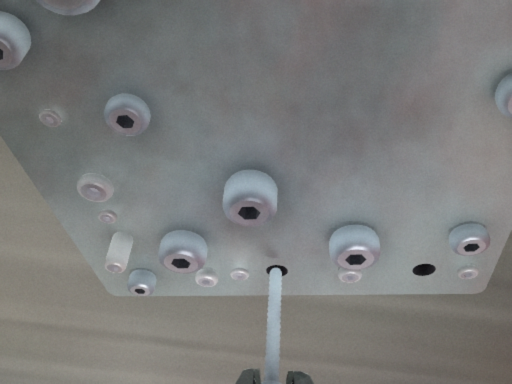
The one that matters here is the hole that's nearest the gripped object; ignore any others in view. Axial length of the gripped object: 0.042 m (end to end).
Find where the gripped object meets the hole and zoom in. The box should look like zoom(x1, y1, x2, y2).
zoom(130, 154, 360, 384)
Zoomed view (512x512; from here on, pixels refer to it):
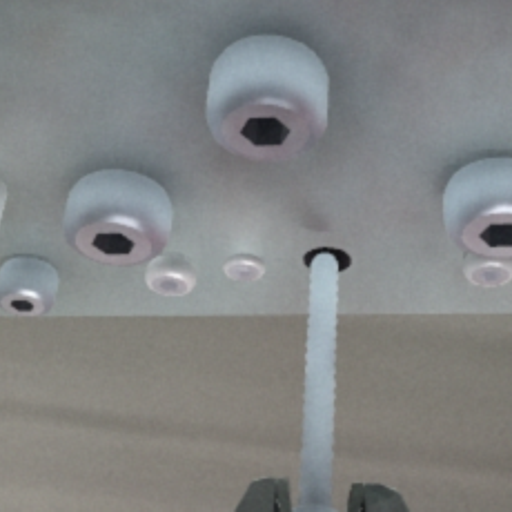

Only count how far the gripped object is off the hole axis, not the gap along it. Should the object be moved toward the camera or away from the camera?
away from the camera

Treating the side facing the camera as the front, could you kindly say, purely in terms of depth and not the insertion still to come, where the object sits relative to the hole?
In front of it

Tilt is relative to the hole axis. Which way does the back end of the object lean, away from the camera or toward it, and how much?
Toward the camera, 18 degrees.

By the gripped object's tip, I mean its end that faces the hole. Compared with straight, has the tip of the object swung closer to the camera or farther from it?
farther

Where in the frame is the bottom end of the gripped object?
[324, 261]

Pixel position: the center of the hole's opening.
[327, 260]

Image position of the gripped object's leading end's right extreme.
[338, 262]

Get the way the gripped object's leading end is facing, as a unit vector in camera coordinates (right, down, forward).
[0.06, -0.51, 0.86]

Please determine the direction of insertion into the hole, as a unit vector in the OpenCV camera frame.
[0.06, -0.75, 0.66]

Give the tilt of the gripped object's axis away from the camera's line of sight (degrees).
40 degrees

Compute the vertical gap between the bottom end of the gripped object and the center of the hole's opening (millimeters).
5 mm

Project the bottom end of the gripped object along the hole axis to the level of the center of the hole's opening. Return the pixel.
[325, 226]
